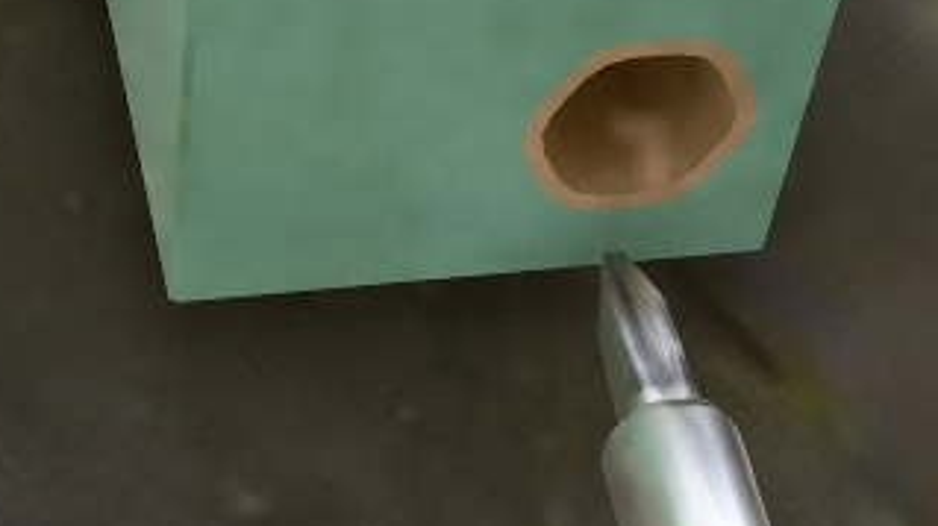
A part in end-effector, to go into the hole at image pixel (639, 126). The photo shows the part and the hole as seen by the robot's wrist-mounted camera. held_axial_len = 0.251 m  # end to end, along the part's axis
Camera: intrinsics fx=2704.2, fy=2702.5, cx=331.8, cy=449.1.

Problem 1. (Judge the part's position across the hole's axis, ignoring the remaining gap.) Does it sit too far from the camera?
Yes.
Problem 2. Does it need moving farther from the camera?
No.
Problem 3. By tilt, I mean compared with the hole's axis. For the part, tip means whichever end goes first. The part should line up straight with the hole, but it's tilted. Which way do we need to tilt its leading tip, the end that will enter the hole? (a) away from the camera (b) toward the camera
b
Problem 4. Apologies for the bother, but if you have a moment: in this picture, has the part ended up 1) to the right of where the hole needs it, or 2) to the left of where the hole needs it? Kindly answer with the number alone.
2
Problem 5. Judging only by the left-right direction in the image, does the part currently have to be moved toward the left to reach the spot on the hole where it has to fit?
No
